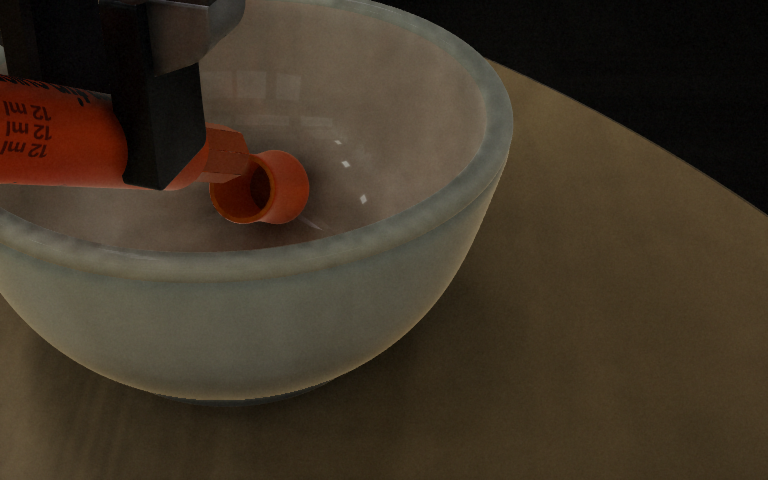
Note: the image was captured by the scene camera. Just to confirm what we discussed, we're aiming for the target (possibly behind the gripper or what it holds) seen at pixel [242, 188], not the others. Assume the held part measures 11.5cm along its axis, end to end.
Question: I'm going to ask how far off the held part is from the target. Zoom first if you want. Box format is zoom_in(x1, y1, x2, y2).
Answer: zoom_in(120, 0, 350, 230)
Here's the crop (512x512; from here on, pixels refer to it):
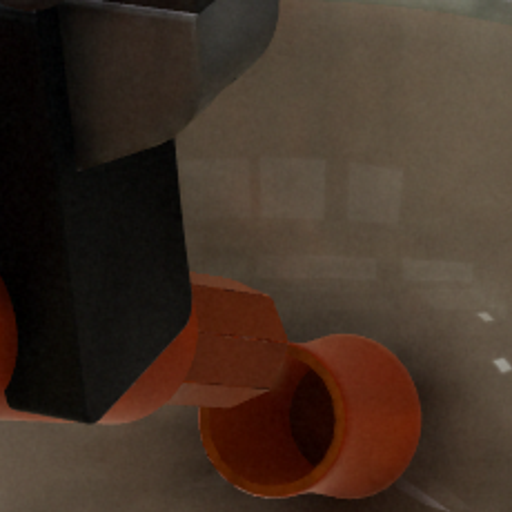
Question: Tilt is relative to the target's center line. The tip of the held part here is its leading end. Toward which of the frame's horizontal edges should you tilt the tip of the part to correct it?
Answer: Toward the top edge
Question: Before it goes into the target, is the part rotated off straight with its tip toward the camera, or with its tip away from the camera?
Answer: It's rotated with its tip toward the camera.
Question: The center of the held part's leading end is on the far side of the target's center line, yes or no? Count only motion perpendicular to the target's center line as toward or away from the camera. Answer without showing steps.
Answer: No
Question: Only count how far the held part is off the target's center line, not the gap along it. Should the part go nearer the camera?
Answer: No
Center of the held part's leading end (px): (228, 343)
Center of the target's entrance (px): (271, 419)
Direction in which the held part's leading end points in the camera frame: [0.29, -0.02, 0.96]
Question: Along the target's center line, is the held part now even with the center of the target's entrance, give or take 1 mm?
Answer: No
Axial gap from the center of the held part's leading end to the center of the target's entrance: 20.0 mm
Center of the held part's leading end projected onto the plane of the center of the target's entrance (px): (292, 345)
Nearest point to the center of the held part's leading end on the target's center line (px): (206, 422)
